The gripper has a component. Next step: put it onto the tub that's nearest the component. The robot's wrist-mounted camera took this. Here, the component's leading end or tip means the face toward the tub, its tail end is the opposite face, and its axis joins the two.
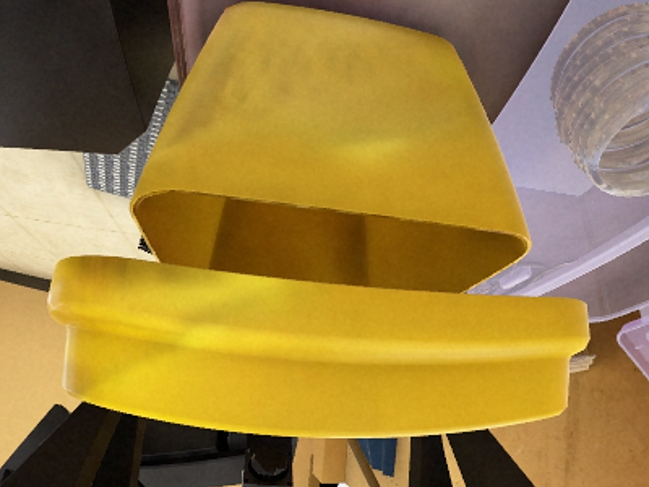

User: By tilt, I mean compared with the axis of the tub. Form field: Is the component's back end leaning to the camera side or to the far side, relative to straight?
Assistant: The back end leans 2° to the camera side.

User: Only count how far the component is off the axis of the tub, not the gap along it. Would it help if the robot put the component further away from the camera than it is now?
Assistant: Yes

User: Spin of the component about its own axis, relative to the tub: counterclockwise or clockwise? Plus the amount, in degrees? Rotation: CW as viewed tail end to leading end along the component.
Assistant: clockwise, 1 deg

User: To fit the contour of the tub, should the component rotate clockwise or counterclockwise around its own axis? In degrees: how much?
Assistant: counterclockwise, 1 deg

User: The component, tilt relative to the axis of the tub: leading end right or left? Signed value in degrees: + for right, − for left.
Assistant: 0

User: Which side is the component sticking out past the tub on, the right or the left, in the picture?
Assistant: left

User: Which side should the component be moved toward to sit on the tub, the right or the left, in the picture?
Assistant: right
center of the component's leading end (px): [296, 359]
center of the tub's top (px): [303, 303]
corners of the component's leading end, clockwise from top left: [15, 227], [619, 293], [368, 383], [174, 364]
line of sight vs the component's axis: 82 deg
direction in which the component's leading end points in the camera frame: [0.08, -0.86, 0.50]

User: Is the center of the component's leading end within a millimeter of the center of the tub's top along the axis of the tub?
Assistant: no
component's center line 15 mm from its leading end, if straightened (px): [292, 411]
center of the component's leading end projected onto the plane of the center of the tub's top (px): [300, 296]
